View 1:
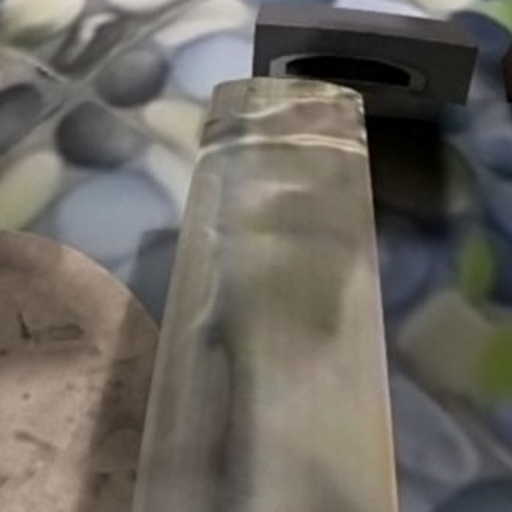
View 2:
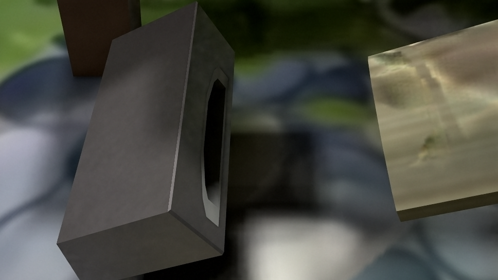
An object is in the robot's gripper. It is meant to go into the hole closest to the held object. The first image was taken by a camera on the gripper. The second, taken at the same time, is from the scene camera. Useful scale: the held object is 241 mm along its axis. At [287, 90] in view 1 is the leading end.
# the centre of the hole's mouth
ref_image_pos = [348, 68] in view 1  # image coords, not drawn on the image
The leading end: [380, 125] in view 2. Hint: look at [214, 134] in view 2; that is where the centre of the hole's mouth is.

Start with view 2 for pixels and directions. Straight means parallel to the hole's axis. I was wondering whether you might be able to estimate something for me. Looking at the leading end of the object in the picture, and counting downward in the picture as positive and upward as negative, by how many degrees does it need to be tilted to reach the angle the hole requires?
+4°
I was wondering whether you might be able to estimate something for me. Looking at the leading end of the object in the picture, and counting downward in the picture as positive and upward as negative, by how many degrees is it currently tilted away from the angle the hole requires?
-4°
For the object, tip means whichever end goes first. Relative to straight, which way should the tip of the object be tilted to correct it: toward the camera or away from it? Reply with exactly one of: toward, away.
away
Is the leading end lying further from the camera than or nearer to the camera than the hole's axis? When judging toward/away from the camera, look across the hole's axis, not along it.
nearer
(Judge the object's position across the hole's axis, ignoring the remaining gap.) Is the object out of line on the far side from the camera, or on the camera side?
On the camera side, 20.0 mm.
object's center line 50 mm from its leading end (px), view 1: [282, 167]
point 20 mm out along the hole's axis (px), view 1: [351, 85]
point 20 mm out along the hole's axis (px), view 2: [272, 113]
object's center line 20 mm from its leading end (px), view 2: [471, 103]
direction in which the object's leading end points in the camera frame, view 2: [-0.92, 0.24, 0.32]
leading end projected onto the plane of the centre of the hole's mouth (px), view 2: [195, 182]
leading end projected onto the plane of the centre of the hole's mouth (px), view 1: [291, 47]
